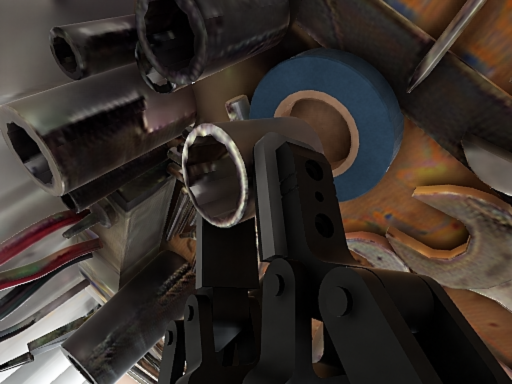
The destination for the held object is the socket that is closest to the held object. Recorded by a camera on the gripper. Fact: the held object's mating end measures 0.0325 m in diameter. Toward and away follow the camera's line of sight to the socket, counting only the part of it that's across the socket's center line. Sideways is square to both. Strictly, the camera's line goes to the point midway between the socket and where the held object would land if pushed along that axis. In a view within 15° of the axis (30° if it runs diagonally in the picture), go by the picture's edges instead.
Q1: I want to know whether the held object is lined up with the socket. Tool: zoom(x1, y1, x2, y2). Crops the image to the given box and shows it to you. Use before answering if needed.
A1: zoom(180, 60, 420, 300)
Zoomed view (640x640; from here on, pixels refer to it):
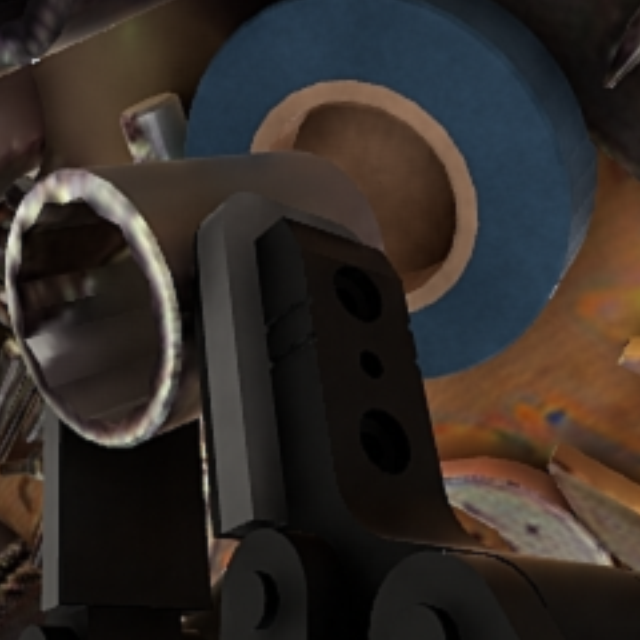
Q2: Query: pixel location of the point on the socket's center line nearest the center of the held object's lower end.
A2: (297, 256)
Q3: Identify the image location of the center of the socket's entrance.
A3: (353, 206)
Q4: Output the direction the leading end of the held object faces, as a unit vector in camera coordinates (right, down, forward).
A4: [0.71, -0.23, 0.66]
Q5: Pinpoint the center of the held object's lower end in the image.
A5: (295, 259)
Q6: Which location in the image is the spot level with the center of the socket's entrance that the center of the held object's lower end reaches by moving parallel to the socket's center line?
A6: (351, 209)
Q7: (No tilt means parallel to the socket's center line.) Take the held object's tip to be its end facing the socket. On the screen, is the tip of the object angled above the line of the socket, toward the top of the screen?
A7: No
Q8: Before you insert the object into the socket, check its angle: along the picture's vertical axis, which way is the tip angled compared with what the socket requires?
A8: Down
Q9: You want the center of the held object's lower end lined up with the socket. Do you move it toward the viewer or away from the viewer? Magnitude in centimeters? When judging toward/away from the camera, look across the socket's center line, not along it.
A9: 0.06 cm toward
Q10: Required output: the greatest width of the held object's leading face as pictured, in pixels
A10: 216
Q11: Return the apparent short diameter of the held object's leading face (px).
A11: 163
